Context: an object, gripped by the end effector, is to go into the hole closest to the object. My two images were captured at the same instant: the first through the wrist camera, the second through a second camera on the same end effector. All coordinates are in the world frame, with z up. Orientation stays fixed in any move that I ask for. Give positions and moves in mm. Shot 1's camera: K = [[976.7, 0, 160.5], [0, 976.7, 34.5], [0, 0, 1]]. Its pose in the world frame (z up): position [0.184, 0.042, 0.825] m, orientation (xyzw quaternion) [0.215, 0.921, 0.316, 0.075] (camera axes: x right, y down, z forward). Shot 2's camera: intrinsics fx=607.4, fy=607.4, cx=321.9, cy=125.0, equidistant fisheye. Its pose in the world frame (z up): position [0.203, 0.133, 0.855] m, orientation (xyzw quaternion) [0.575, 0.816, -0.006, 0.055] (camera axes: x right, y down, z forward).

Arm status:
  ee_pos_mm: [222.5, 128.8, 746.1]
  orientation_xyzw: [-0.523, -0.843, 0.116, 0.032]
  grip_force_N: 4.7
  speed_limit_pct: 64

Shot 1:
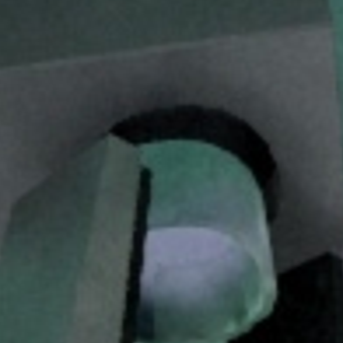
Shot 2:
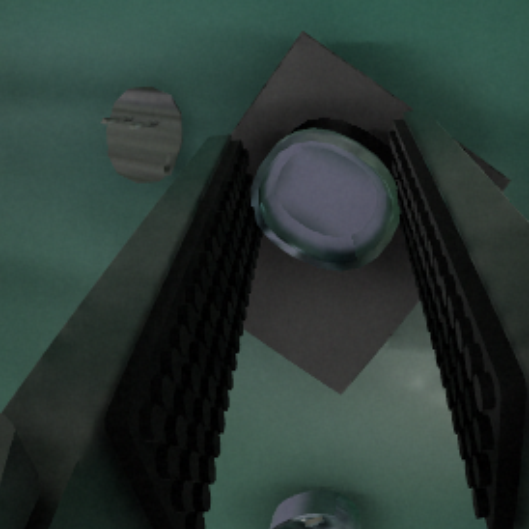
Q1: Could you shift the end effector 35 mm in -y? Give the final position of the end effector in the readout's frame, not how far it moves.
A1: [222.5, 93.8, 746.1]

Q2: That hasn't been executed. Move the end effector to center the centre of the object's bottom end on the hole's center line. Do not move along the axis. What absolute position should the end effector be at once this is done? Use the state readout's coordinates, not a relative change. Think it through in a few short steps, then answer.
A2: Now at [222.5, 128.8, 746.1]
Move by [-1.1, 1.3, 0.0]
x: 222.5 - 1.1 = 221.4
y: 128.8 + 1.3 = 130.1
z: 746.1 + 0.0 = 746.1
Answer: [221.4, 130.1, 746.1]

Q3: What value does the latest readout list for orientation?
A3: [-0.523, -0.843, 0.116, 0.032]
